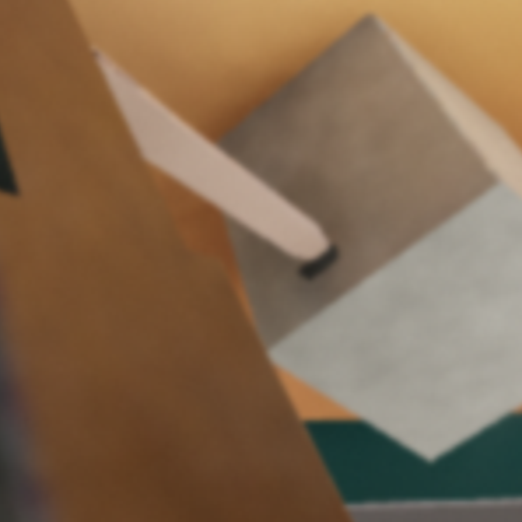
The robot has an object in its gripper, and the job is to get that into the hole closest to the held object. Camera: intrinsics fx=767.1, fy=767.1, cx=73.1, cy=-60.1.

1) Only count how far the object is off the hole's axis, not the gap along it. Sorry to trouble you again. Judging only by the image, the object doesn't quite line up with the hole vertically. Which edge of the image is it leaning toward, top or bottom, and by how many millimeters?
Top, 1.6 mm

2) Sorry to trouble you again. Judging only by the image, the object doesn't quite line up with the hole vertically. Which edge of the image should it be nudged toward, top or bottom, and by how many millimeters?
Bottom, 1.6 mm

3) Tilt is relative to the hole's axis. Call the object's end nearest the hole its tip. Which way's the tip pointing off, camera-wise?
Away from the camera.

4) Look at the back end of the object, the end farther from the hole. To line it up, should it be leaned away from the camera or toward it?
Away
